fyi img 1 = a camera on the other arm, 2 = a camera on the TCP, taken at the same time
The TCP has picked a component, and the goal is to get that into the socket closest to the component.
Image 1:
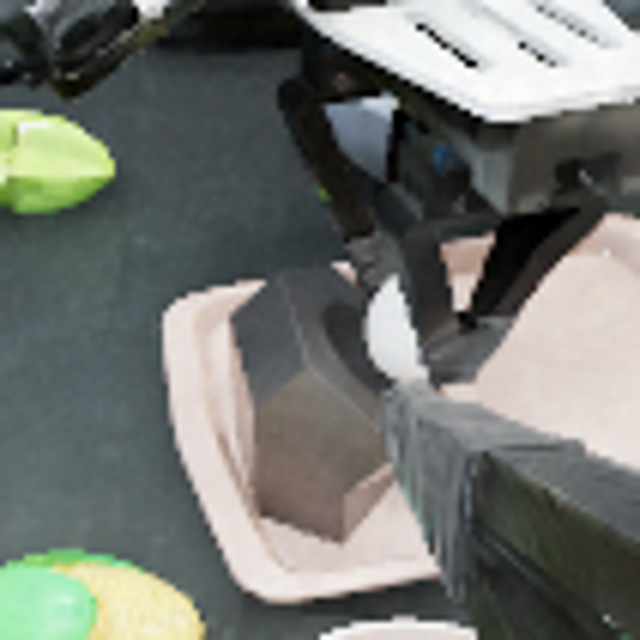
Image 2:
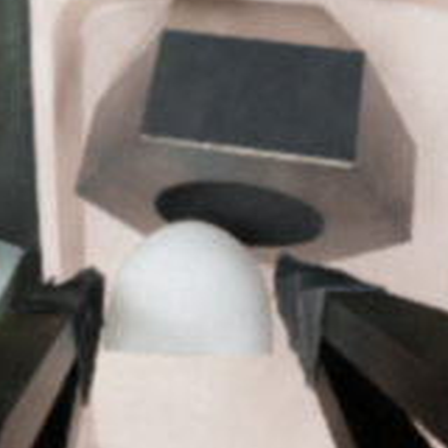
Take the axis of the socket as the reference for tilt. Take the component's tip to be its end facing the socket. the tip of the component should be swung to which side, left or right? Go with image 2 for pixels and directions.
right
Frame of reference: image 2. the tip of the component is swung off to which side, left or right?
left
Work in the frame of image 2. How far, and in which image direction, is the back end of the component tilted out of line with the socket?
8° to the right
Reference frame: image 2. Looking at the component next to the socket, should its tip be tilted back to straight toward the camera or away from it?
Its tip should be tilted back away from the camera.
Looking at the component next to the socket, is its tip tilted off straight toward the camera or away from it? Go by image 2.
Its tip is tilted off toward the camera.
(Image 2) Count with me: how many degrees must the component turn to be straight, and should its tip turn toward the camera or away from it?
9 degrees, away from the camera.
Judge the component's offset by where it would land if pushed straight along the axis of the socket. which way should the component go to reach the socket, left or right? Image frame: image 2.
right
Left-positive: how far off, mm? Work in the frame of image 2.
11 mm
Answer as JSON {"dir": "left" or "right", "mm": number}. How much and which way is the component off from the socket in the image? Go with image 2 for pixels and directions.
{"dir": "left", "mm": 11}
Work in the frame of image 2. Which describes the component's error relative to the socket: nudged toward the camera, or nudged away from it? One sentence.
It's nudged toward the camera.
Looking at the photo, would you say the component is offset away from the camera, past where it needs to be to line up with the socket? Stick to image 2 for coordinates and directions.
No
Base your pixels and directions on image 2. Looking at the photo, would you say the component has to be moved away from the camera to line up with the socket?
Yes
